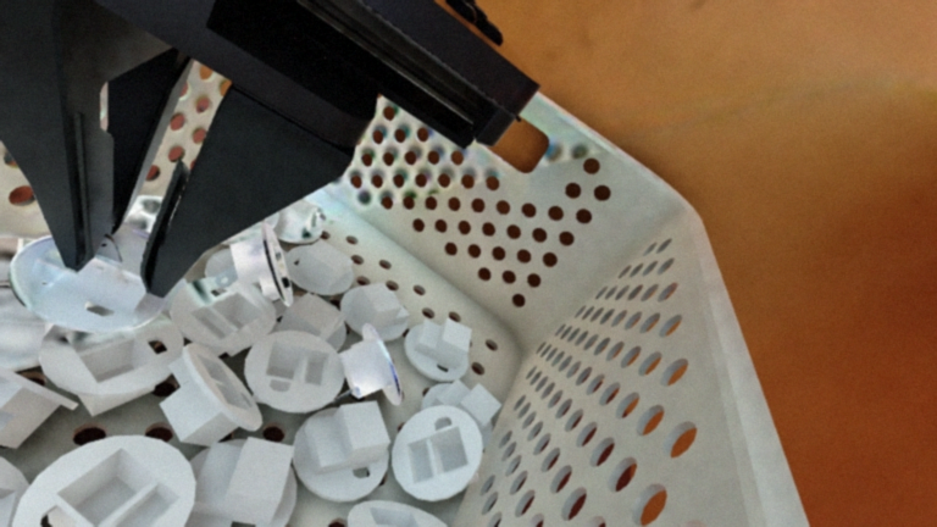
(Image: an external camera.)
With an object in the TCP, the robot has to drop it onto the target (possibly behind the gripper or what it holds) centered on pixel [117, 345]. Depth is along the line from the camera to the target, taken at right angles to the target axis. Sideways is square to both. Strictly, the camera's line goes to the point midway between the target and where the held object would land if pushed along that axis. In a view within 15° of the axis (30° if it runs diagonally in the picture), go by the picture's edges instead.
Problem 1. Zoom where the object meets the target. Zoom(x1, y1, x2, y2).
zoom(0, 140, 330, 470)
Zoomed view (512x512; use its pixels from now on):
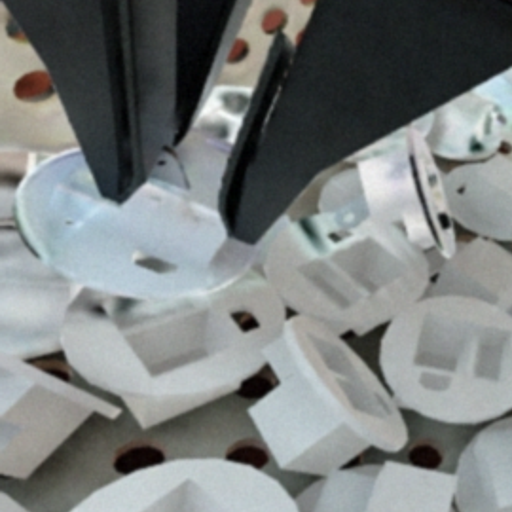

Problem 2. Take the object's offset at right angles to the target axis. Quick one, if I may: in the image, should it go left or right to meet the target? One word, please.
right

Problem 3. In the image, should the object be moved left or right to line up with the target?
Right

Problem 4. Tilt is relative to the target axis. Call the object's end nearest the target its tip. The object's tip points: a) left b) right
a

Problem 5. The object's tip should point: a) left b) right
b

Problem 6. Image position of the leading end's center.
(147, 225)

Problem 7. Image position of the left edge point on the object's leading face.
(13, 204)

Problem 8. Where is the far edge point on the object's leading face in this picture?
(158, 158)

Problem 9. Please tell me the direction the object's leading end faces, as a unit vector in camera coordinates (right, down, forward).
[-0.65, 0.65, 0.39]

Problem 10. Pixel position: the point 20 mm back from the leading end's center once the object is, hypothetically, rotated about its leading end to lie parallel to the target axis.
(156, 135)

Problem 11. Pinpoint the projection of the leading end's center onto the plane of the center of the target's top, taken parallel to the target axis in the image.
(140, 305)
